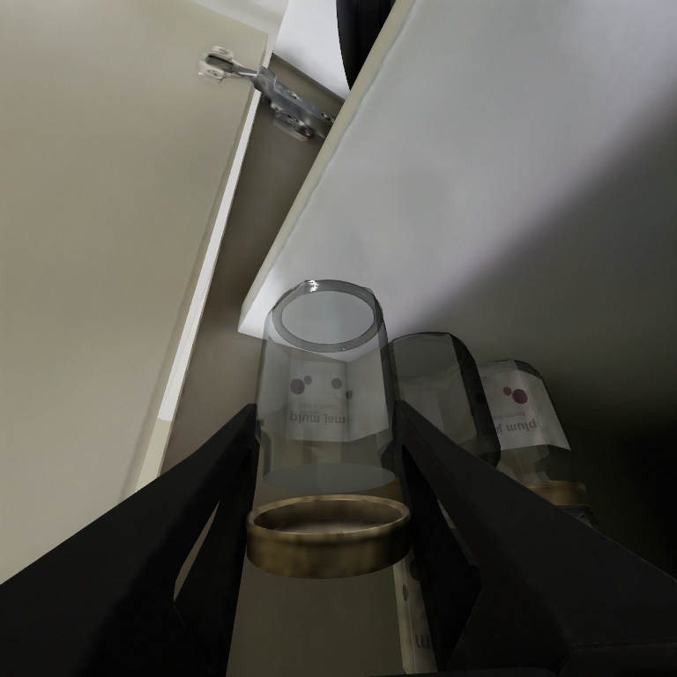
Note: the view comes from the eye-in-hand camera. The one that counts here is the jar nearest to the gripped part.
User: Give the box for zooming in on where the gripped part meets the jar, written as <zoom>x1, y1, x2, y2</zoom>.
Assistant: <zoom>210, 370, 480, 640</zoom>
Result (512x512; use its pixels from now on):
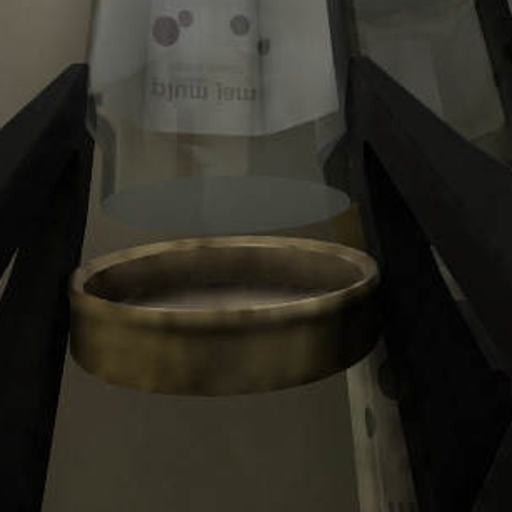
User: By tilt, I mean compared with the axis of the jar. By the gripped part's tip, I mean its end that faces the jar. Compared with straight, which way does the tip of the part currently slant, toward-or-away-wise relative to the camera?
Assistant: Toward the camera
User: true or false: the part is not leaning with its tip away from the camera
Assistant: true
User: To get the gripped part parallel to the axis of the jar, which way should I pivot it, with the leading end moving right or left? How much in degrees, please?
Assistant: 1° right
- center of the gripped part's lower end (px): (224, 264)
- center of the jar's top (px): (226, 209)
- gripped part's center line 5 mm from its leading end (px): (225, 300)
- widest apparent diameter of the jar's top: 251 px
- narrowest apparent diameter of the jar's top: 57 px
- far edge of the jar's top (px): (226, 233)
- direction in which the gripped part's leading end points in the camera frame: [-0.03, -0.97, 0.26]
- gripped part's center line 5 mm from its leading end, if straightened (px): (224, 301)
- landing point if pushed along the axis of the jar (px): (224, 208)
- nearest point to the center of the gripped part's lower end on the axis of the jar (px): (226, 265)
